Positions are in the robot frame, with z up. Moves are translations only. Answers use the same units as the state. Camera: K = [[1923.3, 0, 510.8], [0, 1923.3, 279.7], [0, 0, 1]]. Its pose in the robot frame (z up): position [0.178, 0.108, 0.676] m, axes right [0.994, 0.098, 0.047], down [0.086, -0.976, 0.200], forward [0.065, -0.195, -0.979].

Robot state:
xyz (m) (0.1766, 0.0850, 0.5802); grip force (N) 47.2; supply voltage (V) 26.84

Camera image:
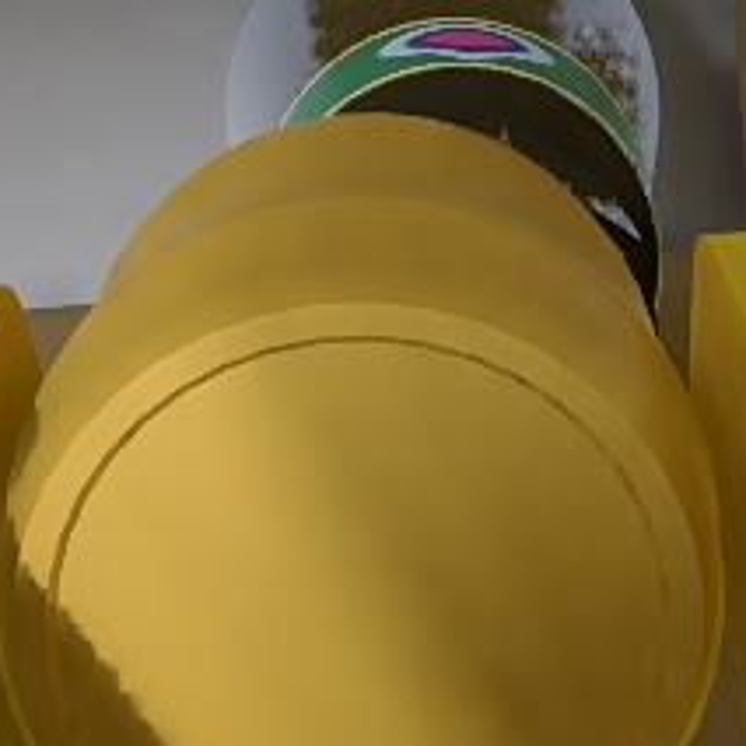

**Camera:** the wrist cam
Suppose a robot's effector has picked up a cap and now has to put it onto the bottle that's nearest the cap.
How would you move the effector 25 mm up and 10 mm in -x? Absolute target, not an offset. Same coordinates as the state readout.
(0.1666, 0.0850, 0.6052)
